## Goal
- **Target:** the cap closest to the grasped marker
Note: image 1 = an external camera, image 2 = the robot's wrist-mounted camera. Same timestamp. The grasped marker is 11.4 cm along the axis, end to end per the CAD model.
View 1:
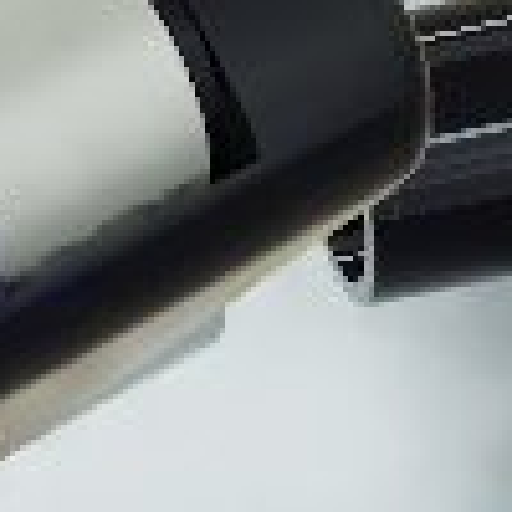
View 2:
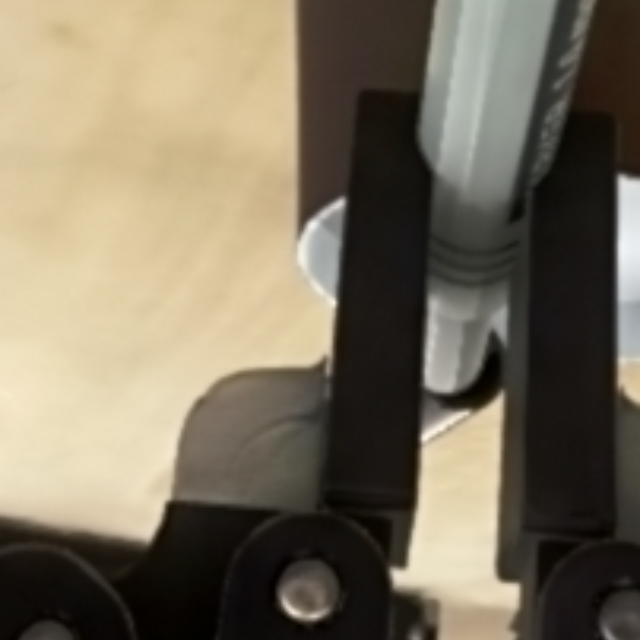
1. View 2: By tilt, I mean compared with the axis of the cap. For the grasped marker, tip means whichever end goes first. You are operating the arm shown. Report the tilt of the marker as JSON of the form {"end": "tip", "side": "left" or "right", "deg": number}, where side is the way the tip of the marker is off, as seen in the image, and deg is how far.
{"end": "tip", "side": "right", "deg": 18}
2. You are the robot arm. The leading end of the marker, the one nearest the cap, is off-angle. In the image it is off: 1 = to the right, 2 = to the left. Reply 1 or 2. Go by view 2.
1
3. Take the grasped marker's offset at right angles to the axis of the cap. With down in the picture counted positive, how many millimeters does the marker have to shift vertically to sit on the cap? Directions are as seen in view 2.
-3.1 mm
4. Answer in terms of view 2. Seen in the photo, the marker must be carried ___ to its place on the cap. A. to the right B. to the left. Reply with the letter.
A
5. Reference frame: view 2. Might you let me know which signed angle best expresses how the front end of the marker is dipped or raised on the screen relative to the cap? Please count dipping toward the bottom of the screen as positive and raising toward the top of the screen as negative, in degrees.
+4°
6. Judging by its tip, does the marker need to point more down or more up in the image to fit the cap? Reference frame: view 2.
up
